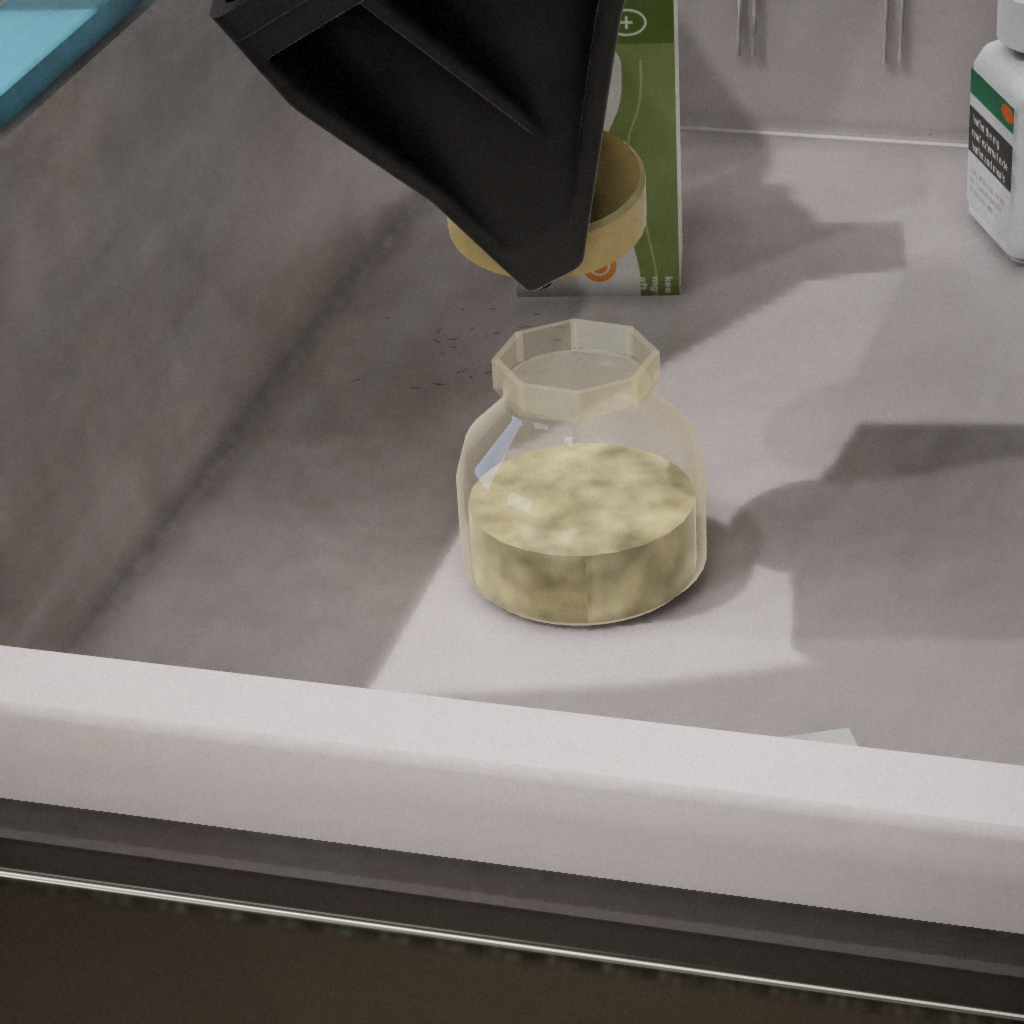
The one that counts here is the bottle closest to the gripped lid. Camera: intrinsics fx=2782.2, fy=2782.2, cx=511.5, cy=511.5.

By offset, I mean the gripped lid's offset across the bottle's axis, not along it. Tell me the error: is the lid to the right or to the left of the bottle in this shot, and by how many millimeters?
To the left, 4.2 millimeters
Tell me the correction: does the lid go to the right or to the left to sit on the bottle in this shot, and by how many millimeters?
To the right, 4.2 millimeters
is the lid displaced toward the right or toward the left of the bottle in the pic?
toward the left
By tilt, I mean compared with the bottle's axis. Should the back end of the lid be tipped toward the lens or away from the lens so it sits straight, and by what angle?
Away from the lens, 12°
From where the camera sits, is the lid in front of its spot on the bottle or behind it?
behind
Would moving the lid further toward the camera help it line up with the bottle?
Yes
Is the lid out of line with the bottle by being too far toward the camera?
No
